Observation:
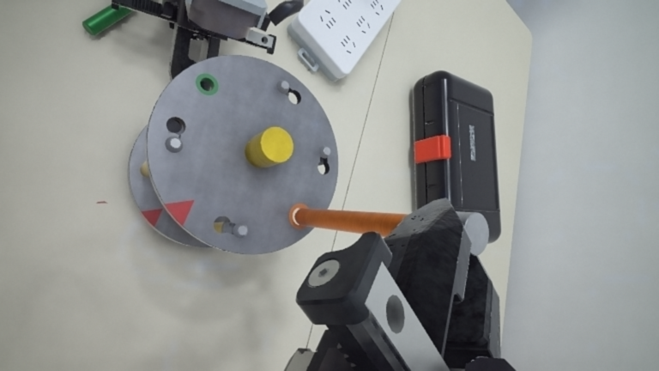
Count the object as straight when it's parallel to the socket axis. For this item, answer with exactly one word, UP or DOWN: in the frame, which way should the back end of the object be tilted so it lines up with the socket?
UP
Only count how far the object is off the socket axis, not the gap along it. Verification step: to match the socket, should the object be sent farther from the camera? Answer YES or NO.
YES
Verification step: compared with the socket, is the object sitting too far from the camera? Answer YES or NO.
NO
